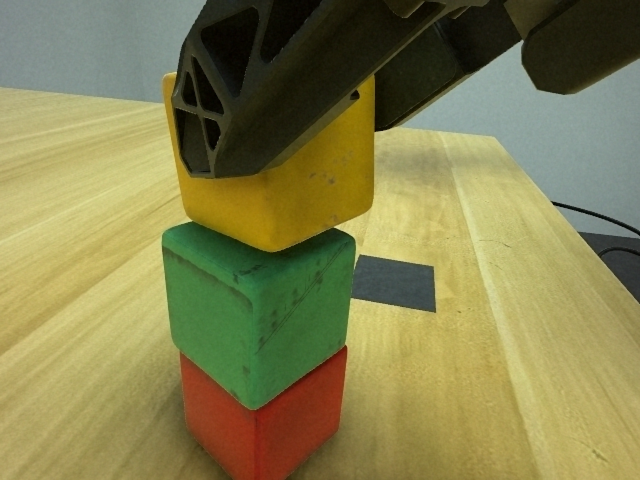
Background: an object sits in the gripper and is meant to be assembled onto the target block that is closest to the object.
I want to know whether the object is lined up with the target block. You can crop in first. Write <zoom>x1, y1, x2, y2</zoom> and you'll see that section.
<zoom>140, 80, 530, 470</zoom>
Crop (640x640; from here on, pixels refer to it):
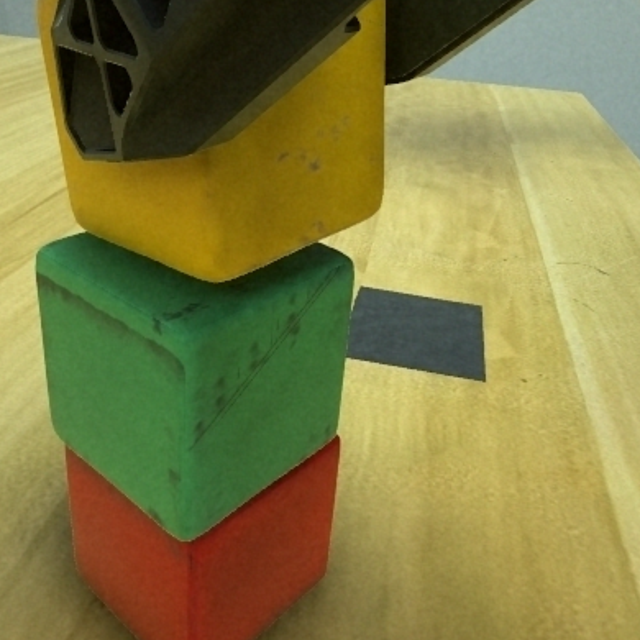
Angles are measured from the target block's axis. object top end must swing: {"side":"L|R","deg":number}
{"side":"R","deg":6}
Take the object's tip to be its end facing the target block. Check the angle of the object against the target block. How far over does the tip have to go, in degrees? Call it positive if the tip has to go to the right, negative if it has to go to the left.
-6°
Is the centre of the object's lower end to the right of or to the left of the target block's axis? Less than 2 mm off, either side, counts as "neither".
right
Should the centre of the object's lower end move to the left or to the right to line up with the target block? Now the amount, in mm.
left, 5 mm
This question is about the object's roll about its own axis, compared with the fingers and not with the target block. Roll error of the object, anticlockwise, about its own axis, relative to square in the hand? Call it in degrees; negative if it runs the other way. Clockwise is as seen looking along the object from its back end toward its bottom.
-6
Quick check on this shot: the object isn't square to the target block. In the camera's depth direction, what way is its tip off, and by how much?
Toward the camera, 2°
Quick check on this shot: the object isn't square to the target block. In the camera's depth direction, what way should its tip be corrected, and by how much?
Away from the camera, 2°
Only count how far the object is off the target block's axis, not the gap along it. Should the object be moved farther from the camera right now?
No
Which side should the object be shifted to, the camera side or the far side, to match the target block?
The camera side, 6 mm.
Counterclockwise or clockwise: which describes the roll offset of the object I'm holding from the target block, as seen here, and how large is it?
Clockwise, 2°.
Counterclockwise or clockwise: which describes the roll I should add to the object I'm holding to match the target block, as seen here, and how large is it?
Counterclockwise, 2°.
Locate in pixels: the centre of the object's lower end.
[229, 221]
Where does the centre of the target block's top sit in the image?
[198, 250]
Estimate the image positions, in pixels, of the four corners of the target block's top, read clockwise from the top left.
[28, 244], [207, 194], [361, 255], [184, 336]
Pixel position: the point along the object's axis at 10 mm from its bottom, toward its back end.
[224, 167]
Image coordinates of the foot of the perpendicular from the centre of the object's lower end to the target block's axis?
[198, 233]
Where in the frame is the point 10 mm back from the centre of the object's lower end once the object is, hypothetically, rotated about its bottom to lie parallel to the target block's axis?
[231, 168]
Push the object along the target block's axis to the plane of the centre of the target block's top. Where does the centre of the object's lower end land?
[229, 237]
